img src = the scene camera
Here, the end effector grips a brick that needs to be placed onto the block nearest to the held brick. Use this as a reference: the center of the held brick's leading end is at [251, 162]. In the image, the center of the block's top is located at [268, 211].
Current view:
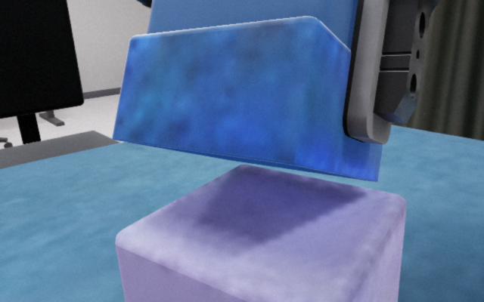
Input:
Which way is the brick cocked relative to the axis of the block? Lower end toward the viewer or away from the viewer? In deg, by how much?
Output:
toward, 21 degrees
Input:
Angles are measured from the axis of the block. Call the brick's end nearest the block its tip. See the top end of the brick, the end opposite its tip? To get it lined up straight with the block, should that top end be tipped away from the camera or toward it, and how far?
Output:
Toward the camera, 21 degrees.
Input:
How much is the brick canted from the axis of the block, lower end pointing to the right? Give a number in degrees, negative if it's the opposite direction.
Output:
-11
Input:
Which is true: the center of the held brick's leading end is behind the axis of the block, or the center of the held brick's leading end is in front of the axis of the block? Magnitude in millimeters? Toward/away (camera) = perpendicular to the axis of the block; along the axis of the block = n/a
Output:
behind, 4.3 mm
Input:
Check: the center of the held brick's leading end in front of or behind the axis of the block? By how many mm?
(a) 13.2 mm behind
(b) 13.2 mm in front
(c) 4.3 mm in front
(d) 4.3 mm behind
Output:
d
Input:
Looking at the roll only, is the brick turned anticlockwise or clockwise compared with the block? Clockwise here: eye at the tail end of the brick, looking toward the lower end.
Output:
clockwise
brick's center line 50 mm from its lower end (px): [276, 10]
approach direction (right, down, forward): [0.04, 0.95, 0.31]
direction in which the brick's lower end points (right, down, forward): [-0.16, 0.99, -0.04]
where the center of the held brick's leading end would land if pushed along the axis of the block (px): [253, 205]
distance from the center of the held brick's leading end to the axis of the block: 6.5 mm
